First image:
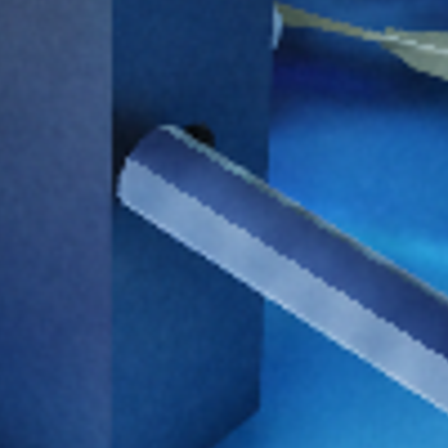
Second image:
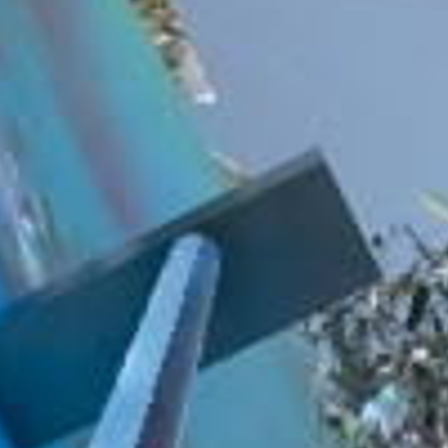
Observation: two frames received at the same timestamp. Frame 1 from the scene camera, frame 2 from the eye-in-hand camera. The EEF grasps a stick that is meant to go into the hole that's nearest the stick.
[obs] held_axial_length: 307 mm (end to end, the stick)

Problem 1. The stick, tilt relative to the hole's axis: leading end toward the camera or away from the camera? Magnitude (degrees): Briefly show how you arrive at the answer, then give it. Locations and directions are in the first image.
Leading end at [149, 164]
30 mm back along its center line: [354, 295]
If it were straight, that would be at [356, 286]
The difference has a component of 3.1 px away from the camera
At about 4.1 px/mm, that's 3.1 / 4.1 = 0.8 mm
Its rear end leans asin(0.8 / 30) = 2° that way, so its leading end points toward the camera
Final answer: toward, 2°
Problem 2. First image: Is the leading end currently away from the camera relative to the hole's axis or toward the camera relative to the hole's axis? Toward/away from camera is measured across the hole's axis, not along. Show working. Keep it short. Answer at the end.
The first image: leading end at [149, 164], hole at [178, 172]
The second image: leading end at [195, 258], hole at [186, 293]
Let g be the gap along the axis, d the offset away from the first image's camera, and s the offset downward in the first image
s ≈ 1.0 mm
In the first image it looks -3.3 mm out along the axis: 0.87 g + 0.49 d = -3.3
In the second image it looks -7.3 mm out along the axis: 0.23 g + 0.95 d - 0.21 s = -7.3
Solving: g = 0.5 mm, d = -7.6 mm
Final answer: toward
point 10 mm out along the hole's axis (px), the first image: [245, 211]
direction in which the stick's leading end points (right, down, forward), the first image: [-0.76, -0.44, 0.47]
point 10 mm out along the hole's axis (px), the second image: [184, 304]
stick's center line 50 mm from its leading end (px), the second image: [175, 322]
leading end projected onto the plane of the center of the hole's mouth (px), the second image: [195, 257]
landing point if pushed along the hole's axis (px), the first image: [145, 162]
